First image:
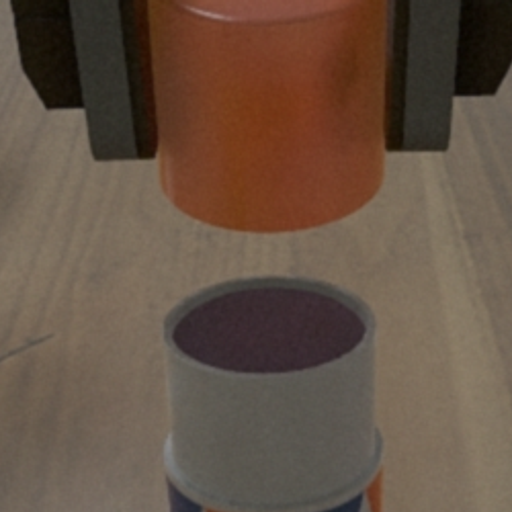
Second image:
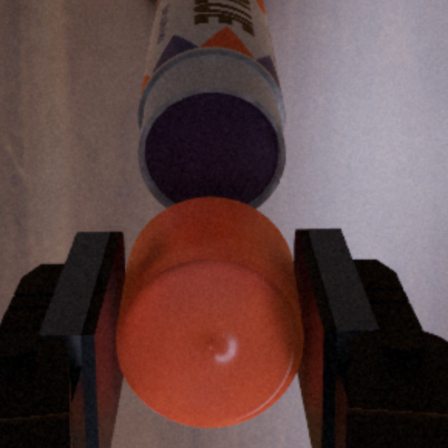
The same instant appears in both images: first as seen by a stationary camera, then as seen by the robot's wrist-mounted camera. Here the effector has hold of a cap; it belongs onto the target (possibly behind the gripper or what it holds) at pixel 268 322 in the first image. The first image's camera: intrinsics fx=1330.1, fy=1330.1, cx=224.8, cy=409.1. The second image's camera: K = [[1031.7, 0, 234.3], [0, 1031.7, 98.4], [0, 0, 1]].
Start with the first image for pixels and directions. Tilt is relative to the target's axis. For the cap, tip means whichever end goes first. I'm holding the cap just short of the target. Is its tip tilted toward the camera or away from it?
Away from the camera.

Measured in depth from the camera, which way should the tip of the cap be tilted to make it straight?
Toward the camera

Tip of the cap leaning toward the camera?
No

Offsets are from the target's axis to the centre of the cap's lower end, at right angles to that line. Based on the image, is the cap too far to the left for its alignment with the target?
No

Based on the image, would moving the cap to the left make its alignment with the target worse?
No

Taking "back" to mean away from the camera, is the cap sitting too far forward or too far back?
too far back
